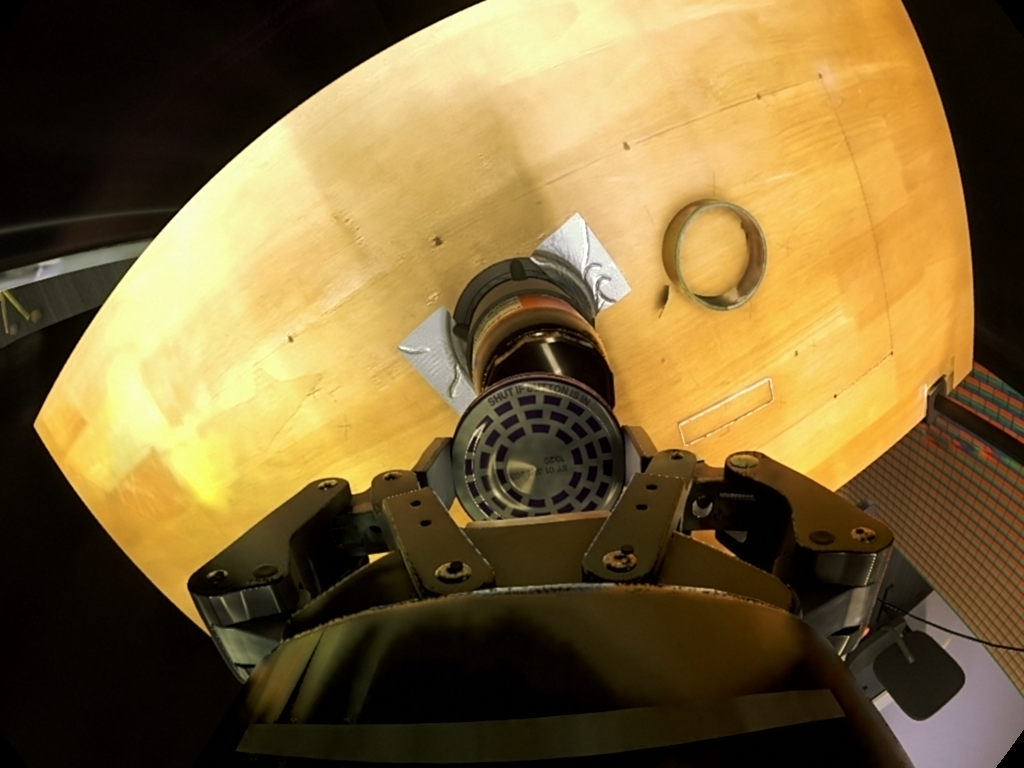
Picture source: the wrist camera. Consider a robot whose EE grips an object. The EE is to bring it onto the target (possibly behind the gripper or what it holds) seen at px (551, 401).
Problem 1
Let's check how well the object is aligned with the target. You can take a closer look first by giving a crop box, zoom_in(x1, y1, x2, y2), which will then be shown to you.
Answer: zoom_in(380, 240, 690, 550)
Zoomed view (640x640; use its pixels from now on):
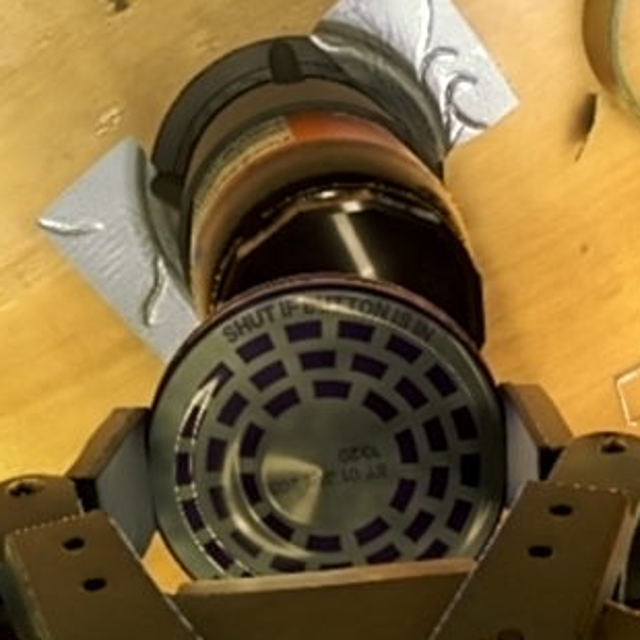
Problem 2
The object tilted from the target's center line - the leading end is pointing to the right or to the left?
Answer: right
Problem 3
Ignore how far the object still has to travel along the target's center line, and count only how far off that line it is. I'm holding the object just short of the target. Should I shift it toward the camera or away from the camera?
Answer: I should shift it toward the camera.
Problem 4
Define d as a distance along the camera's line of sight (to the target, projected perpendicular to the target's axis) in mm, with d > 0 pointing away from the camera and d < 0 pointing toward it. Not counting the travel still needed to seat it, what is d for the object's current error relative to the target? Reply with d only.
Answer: 4.9
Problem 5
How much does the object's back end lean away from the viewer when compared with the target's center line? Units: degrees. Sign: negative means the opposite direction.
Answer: -16
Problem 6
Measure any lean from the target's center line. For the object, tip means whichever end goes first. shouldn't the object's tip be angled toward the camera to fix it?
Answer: yes
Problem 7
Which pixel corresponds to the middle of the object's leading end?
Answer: [327, 456]
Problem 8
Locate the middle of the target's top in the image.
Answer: [354, 332]
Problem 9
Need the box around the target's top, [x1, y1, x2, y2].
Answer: [216, 199, 486, 450]
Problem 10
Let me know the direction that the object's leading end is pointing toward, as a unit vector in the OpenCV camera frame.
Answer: [0.05, -0.12, 0.99]
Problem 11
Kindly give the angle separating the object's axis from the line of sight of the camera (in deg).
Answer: 17°
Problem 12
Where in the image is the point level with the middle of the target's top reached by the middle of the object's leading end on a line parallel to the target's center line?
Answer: [307, 368]
